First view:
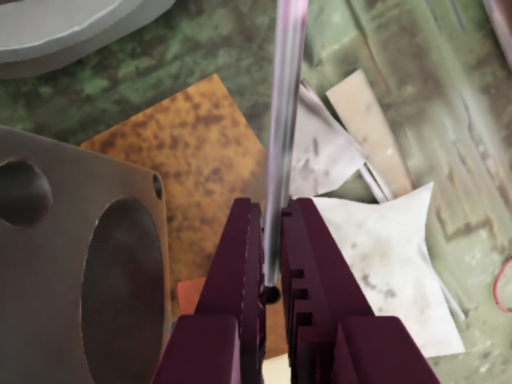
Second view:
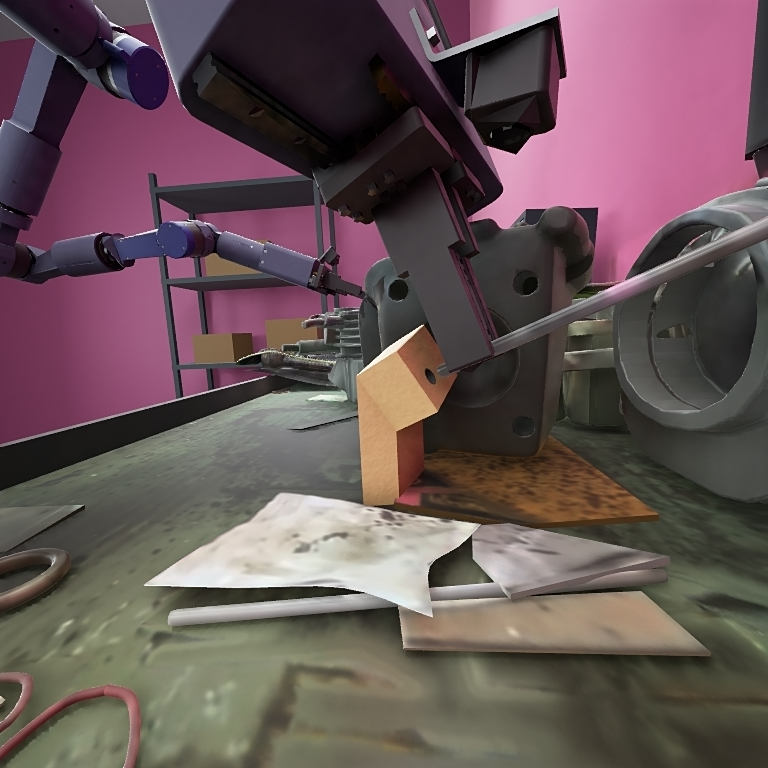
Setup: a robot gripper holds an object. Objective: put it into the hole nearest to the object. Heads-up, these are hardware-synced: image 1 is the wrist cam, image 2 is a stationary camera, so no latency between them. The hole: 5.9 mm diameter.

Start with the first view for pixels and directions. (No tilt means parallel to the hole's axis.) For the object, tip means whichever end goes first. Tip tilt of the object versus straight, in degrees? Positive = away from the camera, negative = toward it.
-4.3°
